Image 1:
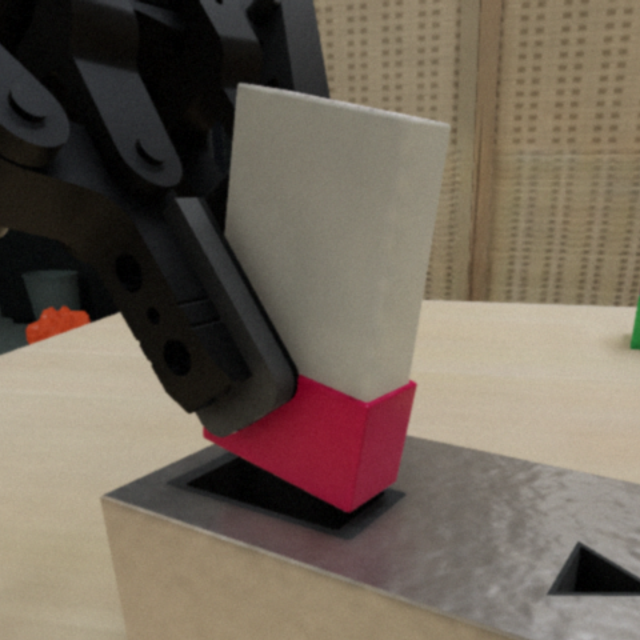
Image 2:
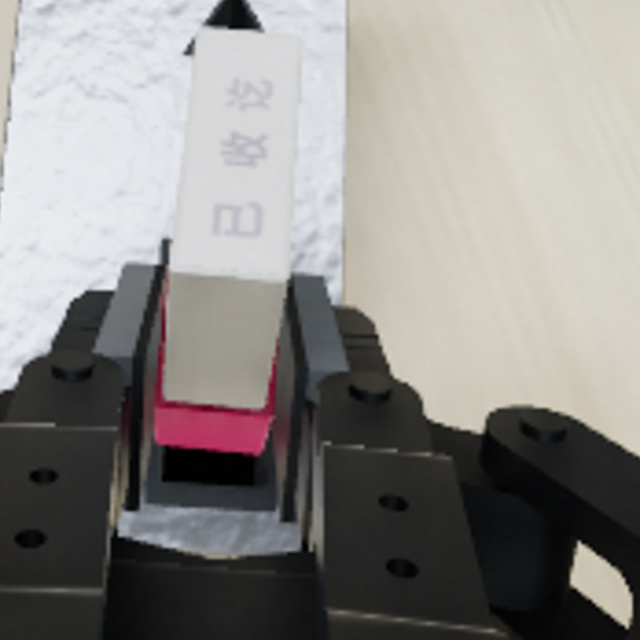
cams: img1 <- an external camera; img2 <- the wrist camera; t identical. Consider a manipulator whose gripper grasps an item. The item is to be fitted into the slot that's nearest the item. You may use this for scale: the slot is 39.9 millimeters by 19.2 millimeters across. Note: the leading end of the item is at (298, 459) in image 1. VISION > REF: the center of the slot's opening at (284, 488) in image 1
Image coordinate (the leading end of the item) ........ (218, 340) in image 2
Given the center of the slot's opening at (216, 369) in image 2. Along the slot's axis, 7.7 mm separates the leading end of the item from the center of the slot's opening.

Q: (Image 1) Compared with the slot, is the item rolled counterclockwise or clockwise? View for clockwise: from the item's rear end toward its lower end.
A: Clockwise

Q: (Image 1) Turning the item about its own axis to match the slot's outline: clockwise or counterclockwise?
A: Counterclockwise

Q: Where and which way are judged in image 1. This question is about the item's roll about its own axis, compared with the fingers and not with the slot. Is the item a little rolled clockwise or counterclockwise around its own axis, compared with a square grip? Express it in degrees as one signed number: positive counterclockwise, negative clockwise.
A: -2

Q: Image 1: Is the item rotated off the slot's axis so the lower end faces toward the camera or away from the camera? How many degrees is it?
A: 7 degrees away

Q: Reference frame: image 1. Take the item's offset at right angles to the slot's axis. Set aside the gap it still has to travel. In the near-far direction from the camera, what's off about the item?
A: It's too near the camera.

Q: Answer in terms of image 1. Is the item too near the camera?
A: Yes

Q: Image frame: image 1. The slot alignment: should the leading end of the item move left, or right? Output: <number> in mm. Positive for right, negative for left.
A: -3.3

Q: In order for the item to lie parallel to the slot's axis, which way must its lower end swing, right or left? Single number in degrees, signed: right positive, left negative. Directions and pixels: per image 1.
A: +8

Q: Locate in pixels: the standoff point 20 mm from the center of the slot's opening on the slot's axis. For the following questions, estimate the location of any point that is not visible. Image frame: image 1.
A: (279, 399)

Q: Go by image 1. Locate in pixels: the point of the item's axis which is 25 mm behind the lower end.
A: (312, 344)

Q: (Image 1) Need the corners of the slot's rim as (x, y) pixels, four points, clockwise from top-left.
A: (184, 484), (242, 455), (386, 492), (337, 530)

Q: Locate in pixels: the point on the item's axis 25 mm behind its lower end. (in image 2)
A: (224, 282)

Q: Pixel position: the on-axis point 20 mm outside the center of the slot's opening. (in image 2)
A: (220, 353)

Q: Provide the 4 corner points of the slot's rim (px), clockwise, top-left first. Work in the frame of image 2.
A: (169, 258), (274, 264), (267, 487), (156, 481)

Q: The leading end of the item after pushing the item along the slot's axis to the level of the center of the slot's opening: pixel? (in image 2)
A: (216, 347)

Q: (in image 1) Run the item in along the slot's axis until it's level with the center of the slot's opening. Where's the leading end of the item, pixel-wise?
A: (300, 492)
